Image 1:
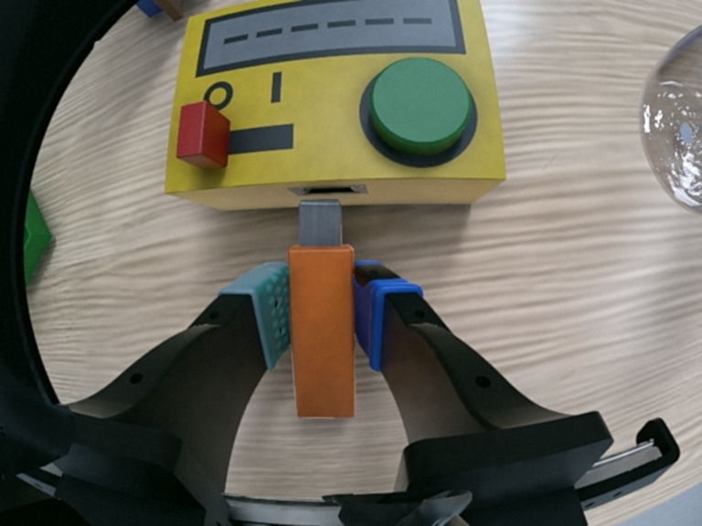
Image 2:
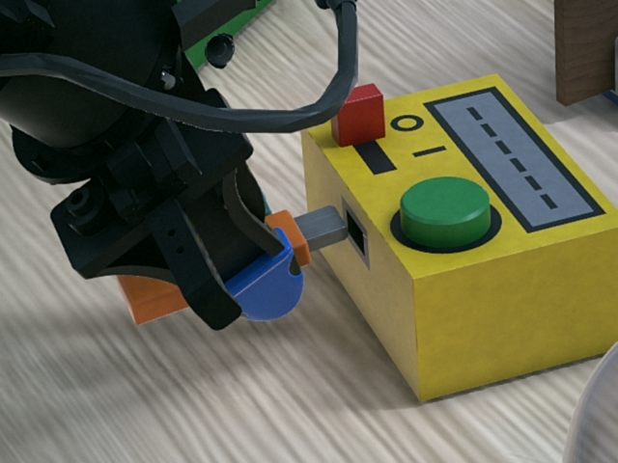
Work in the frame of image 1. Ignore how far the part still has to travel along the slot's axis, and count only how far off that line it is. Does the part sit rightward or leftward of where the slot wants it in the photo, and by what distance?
Leftward, 2.8 mm

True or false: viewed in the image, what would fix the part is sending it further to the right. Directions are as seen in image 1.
True

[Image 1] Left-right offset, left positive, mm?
2.8 mm

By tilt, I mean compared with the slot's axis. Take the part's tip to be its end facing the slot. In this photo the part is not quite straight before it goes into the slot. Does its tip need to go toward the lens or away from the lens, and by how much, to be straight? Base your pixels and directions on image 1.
Away from the lens, 7°

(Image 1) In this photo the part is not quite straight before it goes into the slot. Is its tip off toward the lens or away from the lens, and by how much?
Toward the lens, 7°

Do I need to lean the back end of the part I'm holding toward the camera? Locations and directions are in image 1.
Yes.

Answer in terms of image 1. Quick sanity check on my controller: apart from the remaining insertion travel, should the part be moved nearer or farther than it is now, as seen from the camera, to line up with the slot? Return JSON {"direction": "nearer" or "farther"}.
{"direction": "farther"}

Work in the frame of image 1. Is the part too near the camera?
Yes

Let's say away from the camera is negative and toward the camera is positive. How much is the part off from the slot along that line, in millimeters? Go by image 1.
+3.8 mm
